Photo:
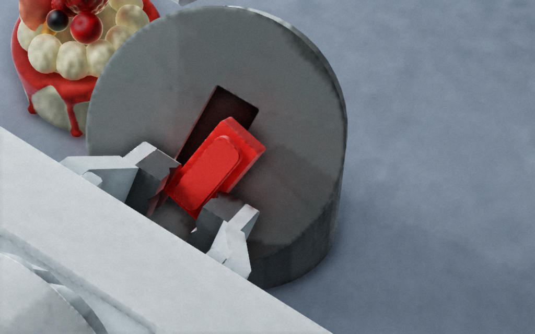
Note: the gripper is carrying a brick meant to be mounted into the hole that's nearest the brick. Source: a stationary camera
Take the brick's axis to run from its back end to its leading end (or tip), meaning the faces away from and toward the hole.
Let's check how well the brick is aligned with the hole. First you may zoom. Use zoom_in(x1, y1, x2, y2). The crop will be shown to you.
zoom_in(40, 0, 350, 310)
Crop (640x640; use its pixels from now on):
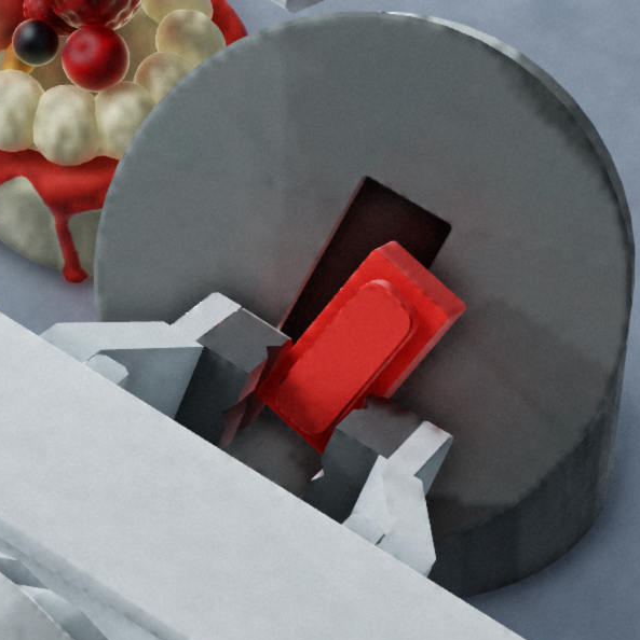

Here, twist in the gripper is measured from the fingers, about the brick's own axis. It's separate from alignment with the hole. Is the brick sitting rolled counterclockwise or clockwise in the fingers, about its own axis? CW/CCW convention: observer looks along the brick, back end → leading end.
Clockwise

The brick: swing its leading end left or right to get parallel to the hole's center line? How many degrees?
Left, 10 degrees

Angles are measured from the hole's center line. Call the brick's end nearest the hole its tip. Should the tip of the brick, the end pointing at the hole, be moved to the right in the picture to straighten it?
No

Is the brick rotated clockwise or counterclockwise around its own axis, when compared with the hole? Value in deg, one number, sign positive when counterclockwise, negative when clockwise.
-11

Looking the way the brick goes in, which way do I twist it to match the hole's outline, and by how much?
Counterclockwise, 11°

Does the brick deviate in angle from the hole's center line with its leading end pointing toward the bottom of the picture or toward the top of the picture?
Up

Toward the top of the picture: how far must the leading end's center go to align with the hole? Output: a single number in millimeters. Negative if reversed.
8.8

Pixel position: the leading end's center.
(369, 344)

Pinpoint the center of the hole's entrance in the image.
(359, 285)

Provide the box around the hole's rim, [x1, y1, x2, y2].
[267, 173, 453, 395]

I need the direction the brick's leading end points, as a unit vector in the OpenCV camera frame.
[0.26, -0.18, 0.95]

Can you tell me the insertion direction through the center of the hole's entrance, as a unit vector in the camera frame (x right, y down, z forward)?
[0.09, -0.14, 0.99]

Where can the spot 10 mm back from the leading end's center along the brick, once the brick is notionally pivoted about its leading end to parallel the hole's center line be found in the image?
(361, 353)

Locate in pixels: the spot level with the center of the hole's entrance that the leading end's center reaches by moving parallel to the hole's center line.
(374, 339)
